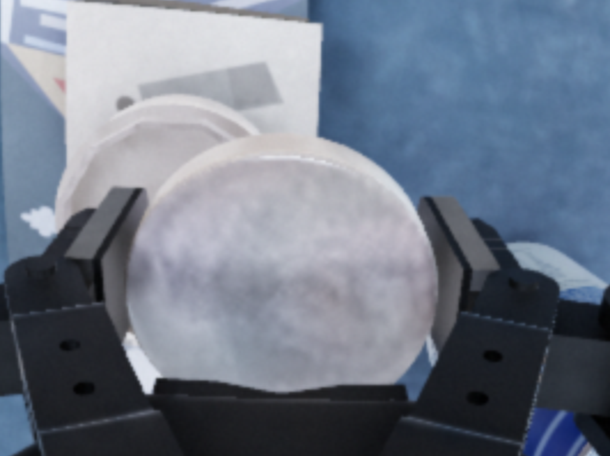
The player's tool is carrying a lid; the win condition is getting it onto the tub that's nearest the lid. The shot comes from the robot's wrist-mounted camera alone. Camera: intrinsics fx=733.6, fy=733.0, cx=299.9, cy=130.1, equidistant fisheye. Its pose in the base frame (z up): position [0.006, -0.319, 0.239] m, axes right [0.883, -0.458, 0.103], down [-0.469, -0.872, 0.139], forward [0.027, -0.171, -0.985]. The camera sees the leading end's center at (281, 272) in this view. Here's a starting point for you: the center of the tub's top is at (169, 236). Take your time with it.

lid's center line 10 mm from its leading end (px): (280, 297)
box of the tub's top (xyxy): [55, 121, 285, 342]
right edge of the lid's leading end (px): (427, 275)
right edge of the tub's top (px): (288, 237)
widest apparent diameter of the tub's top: 234 px
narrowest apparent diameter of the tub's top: 220 px
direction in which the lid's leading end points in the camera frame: [-0.01, -0.28, 0.96]
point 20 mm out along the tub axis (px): (162, 265)
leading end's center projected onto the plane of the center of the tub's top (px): (274, 245)
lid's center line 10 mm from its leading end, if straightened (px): (285, 290)
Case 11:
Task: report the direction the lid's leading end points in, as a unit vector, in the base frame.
[0.14, 0.08, -0.99]
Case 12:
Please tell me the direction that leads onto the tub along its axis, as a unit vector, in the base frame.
[0.00, 0.00, -1.00]
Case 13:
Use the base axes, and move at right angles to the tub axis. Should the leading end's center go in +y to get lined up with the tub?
yes
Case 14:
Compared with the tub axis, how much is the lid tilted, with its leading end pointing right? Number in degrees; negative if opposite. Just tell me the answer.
5
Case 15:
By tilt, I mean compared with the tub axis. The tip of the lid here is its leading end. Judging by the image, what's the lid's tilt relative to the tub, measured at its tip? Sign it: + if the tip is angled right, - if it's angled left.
5°
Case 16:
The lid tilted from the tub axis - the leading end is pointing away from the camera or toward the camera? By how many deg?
toward, 8 deg
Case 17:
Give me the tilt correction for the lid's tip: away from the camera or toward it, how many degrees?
Away from the camera, 8°
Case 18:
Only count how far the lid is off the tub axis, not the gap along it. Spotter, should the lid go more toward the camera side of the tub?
Yes
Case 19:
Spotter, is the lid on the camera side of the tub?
No
